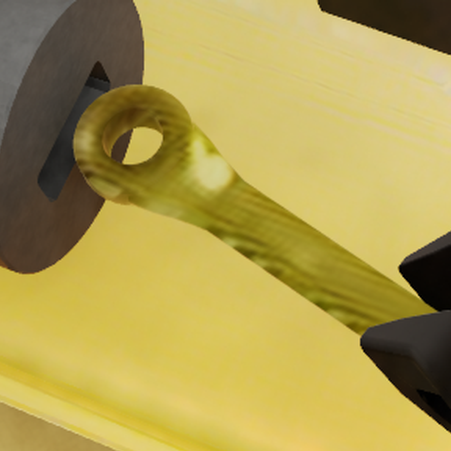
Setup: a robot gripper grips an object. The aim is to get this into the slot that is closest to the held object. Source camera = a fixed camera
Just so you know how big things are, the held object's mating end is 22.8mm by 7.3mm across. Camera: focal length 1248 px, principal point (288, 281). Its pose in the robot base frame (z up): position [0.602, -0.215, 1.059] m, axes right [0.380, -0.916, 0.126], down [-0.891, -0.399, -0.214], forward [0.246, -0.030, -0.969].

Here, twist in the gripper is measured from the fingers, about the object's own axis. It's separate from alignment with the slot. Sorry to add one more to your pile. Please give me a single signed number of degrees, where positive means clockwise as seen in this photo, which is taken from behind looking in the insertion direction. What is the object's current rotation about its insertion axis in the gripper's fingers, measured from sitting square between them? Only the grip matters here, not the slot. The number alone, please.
-3

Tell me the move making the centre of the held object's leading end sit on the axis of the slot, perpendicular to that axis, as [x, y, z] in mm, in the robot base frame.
[-2.3, -1.6, -6.3]

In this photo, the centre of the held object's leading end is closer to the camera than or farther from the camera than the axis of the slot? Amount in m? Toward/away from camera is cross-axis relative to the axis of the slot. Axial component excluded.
Closer, 0.0055 m

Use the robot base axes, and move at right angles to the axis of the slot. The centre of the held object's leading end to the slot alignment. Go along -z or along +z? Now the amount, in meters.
-z, 0.0063 m

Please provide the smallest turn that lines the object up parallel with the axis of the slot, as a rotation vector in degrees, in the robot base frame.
[1, 4, 14]

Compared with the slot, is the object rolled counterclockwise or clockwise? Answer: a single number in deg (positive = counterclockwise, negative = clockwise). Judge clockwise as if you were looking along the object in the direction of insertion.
-2

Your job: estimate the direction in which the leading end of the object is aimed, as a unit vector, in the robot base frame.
[0.25, 0.93, -0.26]

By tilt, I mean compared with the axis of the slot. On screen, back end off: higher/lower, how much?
Lower, 13°

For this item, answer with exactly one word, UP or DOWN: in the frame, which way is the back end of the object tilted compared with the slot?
DOWN

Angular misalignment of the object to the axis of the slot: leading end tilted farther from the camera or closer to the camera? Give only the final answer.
Farther

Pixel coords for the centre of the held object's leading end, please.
(90, 114)

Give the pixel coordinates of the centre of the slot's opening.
(75, 132)

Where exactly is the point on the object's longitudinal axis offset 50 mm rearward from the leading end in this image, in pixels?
(299, 254)

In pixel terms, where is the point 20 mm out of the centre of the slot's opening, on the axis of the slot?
(167, 164)

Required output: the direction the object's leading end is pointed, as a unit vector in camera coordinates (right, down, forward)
[-0.79, -0.54, 0.28]

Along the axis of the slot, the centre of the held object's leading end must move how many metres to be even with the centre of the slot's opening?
0.0041 m

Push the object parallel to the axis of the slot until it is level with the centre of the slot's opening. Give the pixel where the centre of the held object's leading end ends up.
(71, 107)

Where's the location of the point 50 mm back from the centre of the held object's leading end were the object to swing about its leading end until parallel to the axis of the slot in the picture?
(333, 197)

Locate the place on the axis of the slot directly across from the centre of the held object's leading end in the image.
(94, 139)
